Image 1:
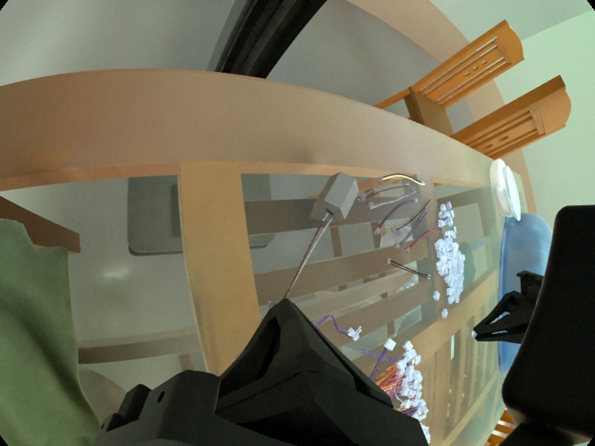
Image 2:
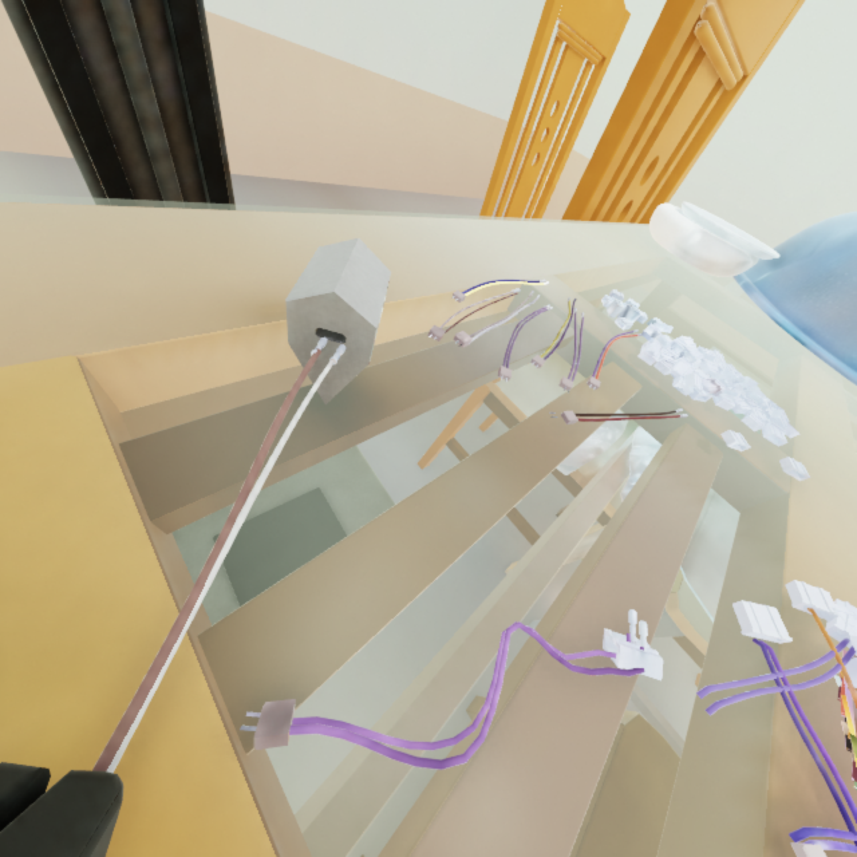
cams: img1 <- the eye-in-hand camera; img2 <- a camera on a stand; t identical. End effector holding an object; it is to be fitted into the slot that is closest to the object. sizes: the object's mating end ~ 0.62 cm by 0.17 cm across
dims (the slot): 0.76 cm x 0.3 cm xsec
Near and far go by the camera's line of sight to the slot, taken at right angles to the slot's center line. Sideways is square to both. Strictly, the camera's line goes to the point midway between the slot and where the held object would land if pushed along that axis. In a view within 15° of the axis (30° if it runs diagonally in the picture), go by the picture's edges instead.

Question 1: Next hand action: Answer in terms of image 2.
Swing the object's back end 5° to the right and 6° away from the viewer, pivoting on its leading end. Move the object 1 mm to the left and 1 mm away from the viewer. Then guide it straight in.
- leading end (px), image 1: [329, 215]
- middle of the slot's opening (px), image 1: [329, 211]
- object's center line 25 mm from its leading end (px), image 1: [314, 242]
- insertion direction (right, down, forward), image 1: [0.47, -0.77, 0.42]
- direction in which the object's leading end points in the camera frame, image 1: [0.46, -0.71, 0.54]
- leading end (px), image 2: [334, 342]
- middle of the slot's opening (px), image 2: [330, 335]
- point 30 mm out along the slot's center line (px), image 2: [293, 429]
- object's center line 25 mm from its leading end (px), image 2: [295, 409]
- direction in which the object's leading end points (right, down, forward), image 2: [0.07, -0.70, 0.71]
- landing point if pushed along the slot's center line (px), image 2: [336, 335]
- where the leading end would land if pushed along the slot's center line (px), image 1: [331, 212]

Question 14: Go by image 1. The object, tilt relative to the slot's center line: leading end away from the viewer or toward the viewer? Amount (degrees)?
away, 8°

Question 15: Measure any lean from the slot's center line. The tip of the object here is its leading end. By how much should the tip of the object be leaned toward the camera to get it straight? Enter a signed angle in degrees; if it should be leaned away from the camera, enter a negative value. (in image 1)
8°
